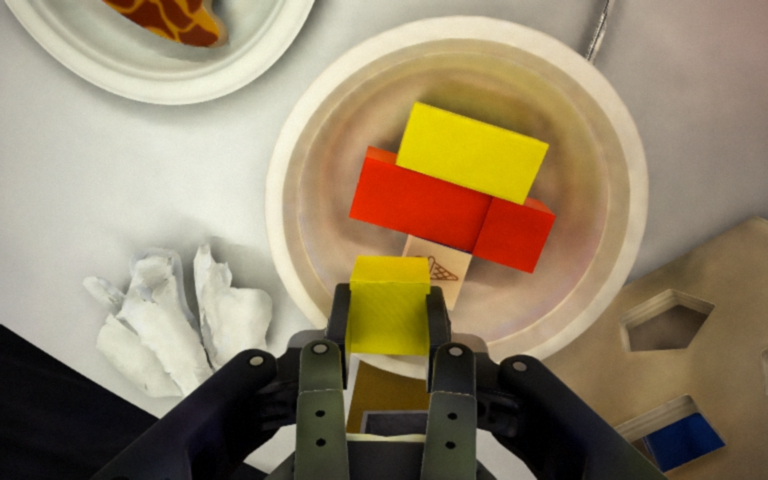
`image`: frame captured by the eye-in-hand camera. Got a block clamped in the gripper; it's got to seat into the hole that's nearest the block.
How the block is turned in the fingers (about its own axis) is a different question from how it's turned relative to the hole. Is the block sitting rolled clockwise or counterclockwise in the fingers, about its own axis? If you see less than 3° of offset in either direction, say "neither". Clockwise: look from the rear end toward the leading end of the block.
neither

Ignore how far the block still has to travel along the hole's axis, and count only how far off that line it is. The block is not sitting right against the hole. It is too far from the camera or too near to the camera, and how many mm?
Too near to the camera, by 4.1 mm.

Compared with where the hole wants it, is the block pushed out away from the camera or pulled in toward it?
Pulled in

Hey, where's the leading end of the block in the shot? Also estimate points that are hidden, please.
(389, 336)

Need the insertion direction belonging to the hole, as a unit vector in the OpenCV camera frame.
[0.07, 0.93, 0.35]

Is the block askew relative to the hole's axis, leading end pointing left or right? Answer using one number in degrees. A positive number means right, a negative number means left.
-5

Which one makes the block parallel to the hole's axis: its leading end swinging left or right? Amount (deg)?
5° right

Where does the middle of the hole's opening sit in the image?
(398, 436)

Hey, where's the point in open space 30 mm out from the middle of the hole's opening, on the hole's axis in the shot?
(394, 381)

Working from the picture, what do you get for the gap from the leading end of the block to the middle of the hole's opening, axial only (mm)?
55.1

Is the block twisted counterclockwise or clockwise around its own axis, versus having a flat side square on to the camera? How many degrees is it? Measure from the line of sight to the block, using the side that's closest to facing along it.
2° clockwise

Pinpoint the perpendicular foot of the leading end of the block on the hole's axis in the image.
(390, 331)

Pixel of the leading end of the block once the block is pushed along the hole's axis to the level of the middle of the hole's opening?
(398, 443)

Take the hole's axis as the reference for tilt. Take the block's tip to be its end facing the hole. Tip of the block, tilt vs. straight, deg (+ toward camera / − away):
3°

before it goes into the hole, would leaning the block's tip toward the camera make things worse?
yes

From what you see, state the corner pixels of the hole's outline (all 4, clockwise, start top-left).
(367, 413), (433, 413), (434, 463), (359, 463)
